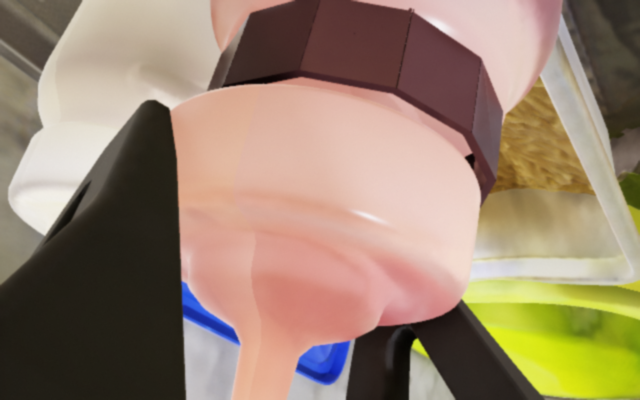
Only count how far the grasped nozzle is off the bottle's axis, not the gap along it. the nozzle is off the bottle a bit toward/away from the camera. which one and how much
away, 3.1 mm
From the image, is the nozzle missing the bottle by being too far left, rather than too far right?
Yes
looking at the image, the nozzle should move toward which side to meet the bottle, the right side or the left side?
the right side
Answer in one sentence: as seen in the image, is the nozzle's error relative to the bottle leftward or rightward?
Its error is leftward.
